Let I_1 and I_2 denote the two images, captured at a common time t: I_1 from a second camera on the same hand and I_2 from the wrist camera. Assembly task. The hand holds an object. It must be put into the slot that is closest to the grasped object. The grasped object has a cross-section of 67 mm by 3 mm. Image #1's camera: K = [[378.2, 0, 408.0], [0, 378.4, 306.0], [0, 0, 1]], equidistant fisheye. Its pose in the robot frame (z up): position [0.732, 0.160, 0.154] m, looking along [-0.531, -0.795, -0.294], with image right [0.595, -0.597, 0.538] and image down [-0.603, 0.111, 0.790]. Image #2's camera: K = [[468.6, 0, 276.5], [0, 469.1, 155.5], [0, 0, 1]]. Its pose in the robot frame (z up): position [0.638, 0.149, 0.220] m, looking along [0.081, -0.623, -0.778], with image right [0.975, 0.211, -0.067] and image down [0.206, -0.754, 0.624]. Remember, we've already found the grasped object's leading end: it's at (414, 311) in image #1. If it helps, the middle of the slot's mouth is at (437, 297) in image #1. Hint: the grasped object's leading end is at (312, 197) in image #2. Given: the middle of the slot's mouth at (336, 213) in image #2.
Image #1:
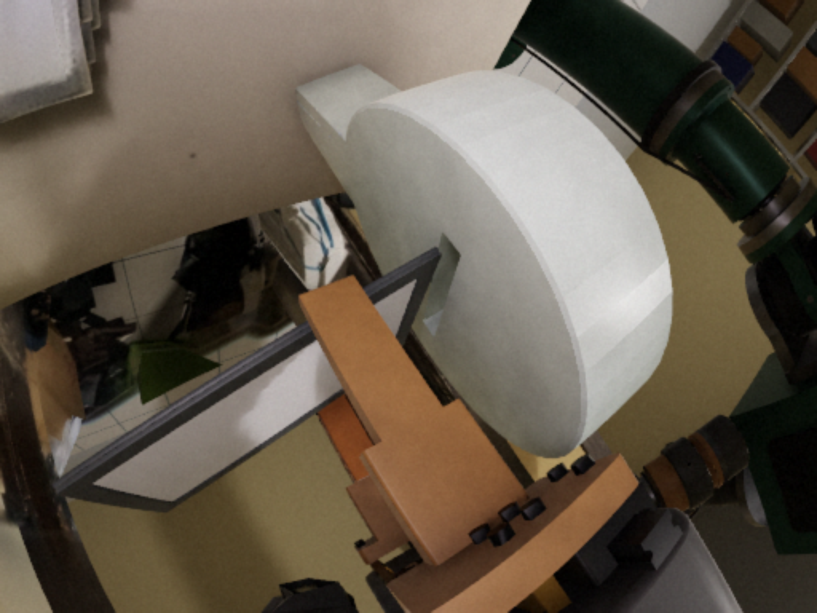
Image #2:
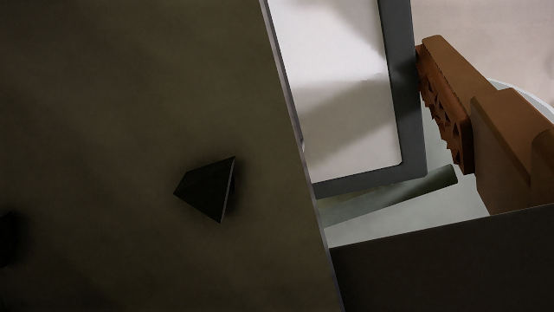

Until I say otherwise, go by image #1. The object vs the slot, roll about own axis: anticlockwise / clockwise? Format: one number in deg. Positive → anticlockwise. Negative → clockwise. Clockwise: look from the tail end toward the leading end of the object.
3
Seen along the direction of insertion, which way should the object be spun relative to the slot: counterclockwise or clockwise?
It should be spun clockwise.
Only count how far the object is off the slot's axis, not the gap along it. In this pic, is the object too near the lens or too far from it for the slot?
Too far
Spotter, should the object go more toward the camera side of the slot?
Yes
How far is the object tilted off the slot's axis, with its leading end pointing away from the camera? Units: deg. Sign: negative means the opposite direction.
16
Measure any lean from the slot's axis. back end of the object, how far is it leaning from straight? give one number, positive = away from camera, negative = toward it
-16°
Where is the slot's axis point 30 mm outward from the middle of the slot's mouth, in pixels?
(360, 342)
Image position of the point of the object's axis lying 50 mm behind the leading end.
(290, 393)
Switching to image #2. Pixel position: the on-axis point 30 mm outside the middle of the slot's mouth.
(287, 144)
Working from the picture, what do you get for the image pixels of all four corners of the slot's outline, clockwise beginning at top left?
(239, 238), (451, 163), (458, 182), (236, 258)
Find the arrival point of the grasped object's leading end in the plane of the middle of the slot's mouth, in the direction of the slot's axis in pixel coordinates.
(326, 215)
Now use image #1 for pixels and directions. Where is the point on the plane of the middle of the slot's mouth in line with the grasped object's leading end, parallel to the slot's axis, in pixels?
(435, 299)
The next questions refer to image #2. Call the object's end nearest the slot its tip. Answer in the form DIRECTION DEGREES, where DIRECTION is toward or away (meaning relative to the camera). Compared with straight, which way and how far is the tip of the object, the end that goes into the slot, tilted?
away 12
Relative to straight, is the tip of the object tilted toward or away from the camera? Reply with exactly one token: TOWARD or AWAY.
AWAY
